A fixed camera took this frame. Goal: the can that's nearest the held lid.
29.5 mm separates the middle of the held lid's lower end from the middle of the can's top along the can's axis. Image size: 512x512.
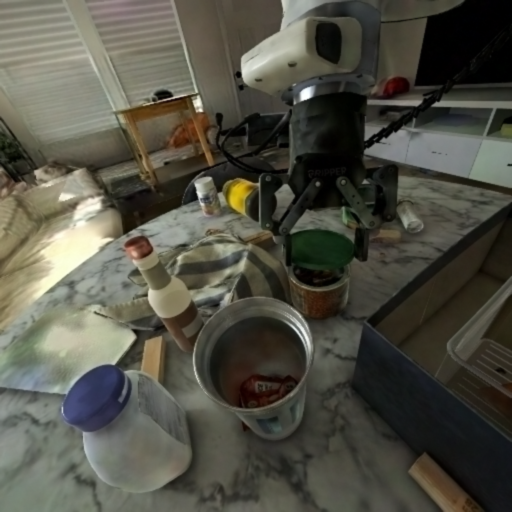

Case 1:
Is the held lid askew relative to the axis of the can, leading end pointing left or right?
left
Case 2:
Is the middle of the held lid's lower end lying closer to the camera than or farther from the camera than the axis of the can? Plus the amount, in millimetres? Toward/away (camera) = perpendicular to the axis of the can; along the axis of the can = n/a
0.9 mm farther
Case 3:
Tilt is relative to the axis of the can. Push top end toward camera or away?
toward
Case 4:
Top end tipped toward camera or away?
away
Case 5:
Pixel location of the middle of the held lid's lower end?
[317, 249]
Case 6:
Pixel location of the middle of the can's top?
[318, 266]
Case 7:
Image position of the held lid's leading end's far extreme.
[316, 233]
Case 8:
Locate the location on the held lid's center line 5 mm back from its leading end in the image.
[317, 246]
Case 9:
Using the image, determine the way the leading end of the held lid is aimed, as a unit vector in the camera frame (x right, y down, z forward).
[0.07, 0.84, 0.54]
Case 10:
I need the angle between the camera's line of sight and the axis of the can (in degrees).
48
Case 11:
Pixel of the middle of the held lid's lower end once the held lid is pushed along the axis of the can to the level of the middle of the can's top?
[317, 266]
